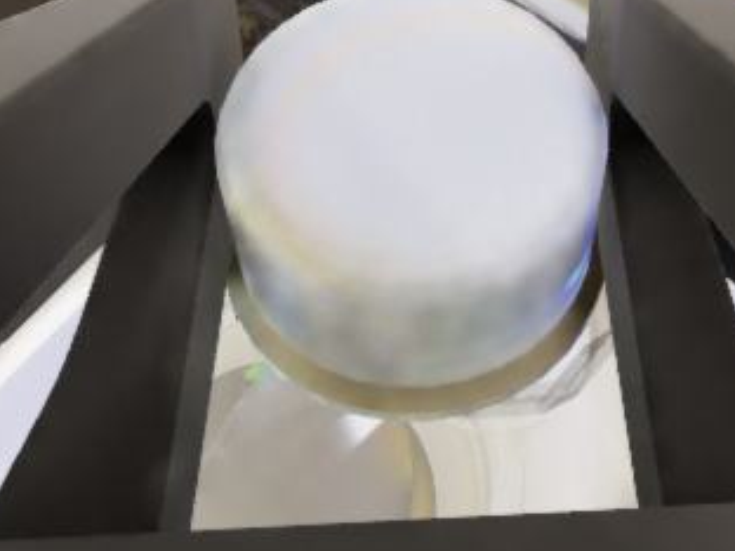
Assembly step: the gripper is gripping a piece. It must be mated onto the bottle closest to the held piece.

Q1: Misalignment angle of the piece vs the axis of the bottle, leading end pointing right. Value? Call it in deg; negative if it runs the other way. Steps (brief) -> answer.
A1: Leading end at [419, 243]
10 mm back along its center line: [416, 177]
If it were straight, that would be at [442, 208]
The difference has a component of 26.5 px left
At about 12.37 px/mm, that's 26.5 / 12.37 = 2.1 mm
Its back end leans asin(2.1 / 10) = 12° that way, so its leading end points right
Answer: 12

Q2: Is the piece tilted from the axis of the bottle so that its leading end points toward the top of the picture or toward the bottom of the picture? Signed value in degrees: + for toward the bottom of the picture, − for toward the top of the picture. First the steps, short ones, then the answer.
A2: Leading end at [419, 243]
10 mm back along its center line: [416, 177]
If it were straight, that would be at [442, 208]
The difference has a component of 30.7 px toward the top of the picture
At about 11.84 px/mm, that's 30.7 / 11.84 = 2.6 mm
Its back end leans asin(2.6 / 10) = 15° that way, so its leading end points toward the bottom of the picture
Answer: 15

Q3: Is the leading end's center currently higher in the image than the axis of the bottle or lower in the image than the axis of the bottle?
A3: lower
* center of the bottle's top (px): [527, 289]
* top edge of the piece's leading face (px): [429, 96]
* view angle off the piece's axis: 32°
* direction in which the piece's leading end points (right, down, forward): [-0.08, 0.63, 0.77]
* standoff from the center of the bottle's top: 29.3 mm
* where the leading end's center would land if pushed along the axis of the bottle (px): [367, 319]
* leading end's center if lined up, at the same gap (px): [611, 210]
